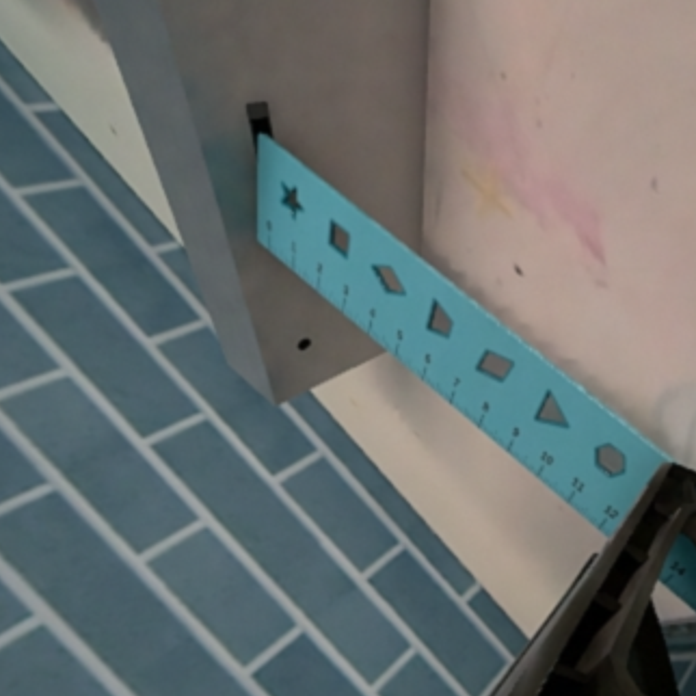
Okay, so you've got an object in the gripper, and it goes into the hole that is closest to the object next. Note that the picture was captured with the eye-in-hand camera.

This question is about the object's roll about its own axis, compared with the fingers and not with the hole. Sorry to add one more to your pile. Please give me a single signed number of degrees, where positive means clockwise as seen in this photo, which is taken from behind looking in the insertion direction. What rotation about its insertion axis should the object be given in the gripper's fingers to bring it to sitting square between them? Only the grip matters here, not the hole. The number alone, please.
2
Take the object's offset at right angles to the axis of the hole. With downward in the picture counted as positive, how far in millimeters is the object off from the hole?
+3.6 mm
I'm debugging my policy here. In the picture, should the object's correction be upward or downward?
Upward
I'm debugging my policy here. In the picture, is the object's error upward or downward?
Downward
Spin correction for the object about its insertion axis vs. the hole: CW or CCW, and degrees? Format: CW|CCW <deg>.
CCW 12
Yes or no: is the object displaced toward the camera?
Yes
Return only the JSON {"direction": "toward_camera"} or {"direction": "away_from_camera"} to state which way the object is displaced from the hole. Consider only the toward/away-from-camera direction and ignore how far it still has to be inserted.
{"direction": "toward_camera"}
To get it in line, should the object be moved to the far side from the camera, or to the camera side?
To the far side from the camera, 2.2 mm.
